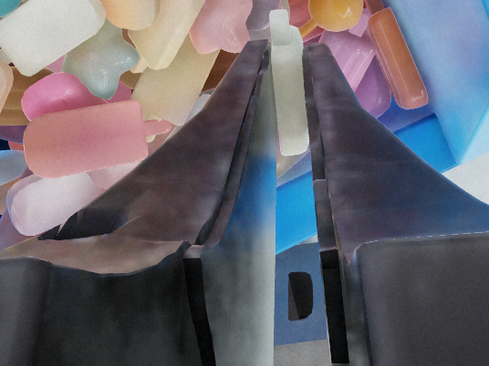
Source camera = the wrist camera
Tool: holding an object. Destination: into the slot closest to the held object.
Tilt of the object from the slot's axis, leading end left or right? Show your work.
Leading end at (295, 142)
30 mm back along its center line: (284, 23)
If it were straight, that would be at (271, 26)
The difference has a component of 13.1 px right
At about 5.21 px/mm, that's 13.1 / 5.21 = 2.5 mm
Its back end leans asin(2.5 / 30) = 5° that way, so its leading end points left
=> left
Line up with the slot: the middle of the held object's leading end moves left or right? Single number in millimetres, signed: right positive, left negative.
-6.4
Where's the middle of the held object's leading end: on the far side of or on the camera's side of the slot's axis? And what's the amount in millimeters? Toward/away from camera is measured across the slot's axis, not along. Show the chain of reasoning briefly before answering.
Leading end at (295, 142), slot at (300, 294)
Gap along the axis ≈ 60.1 mm
Pushed straight in, it lands at (330, 315)
Its miss has a component of 28.0 px towards the camera
Scale that way ≈ 3.26 px/mm
Offset = 28.0 / 3.26 = 8.6 mm
=> camera's side, 8.6 mm
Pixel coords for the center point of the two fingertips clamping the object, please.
(286, 36)
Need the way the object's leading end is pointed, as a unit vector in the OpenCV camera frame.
[0.04, 0.86, 0.51]
